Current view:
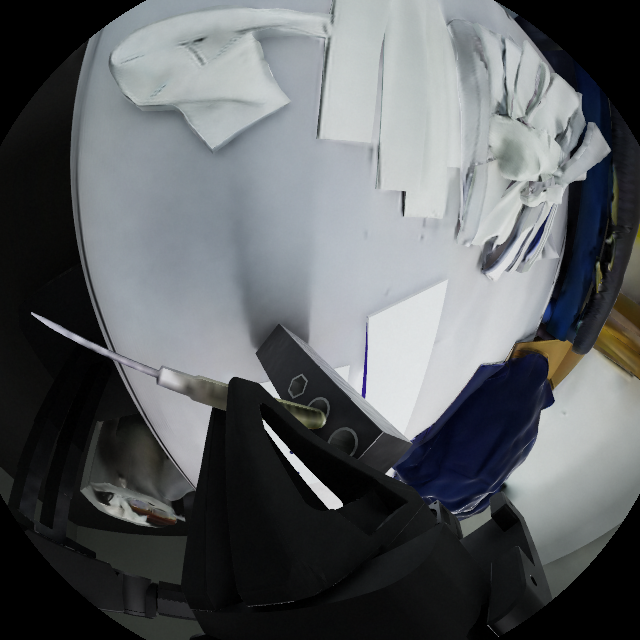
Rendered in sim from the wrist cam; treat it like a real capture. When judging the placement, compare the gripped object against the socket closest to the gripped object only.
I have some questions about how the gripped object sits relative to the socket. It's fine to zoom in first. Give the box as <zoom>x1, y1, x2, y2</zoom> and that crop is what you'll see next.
<zoom>270, 380, 370, 480</zoom>
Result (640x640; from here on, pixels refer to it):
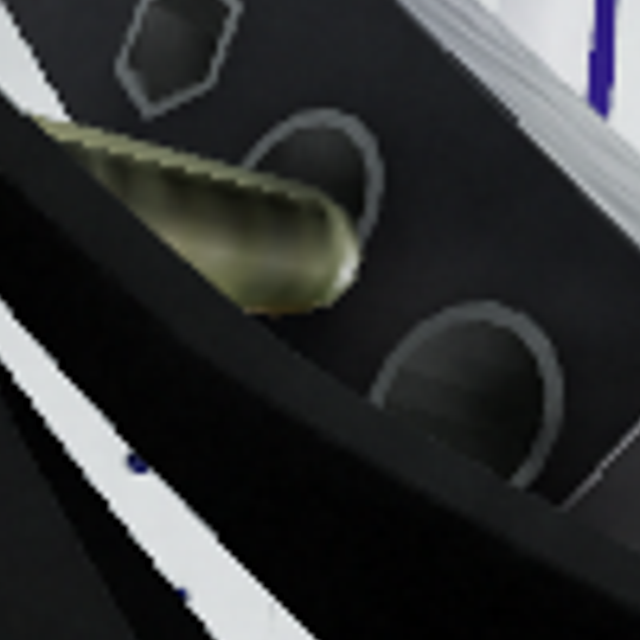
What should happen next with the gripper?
Swing the gripped object's back end 7.4° toward the top of the picture and 4.2° away from the viewer, pivoting on its leading end. Shift the gripped object 3.2 mm toward the top of the picture and 6.7 mm away from the viewer. Then guide it straight in.
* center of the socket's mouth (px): [298, 204]
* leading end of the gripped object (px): [327, 256]
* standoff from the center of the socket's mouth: 1.1 mm
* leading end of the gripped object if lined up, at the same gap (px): [291, 201]
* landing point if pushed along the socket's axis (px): [335, 260]
